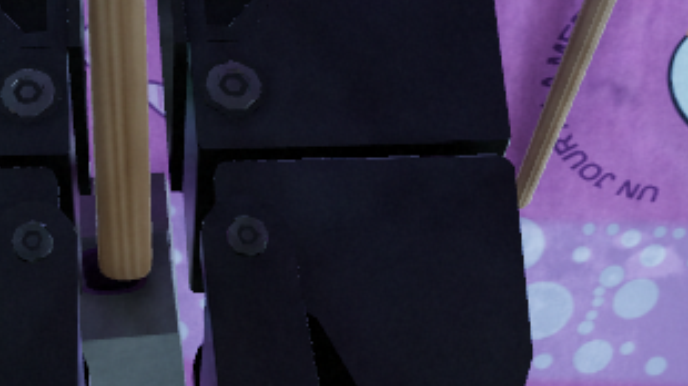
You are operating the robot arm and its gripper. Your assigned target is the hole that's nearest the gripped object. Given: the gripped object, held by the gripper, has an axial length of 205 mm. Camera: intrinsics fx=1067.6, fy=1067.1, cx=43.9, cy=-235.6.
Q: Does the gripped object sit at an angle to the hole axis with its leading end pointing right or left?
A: Left
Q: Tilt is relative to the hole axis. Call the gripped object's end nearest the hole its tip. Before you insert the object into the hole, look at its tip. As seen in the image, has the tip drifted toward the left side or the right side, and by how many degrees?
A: The left side, 4.3 degrees
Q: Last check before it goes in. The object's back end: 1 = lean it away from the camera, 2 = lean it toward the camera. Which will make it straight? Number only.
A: 2
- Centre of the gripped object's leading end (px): (125, 269)
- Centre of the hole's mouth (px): (110, 270)
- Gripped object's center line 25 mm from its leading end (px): (122, 188)
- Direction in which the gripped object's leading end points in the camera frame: [0.06, 0.84, 0.54]
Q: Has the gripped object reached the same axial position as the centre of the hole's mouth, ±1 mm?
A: Yes
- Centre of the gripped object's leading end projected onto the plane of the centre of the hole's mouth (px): (125, 270)
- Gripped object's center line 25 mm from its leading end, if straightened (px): (114, 200)
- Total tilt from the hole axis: 6.4°
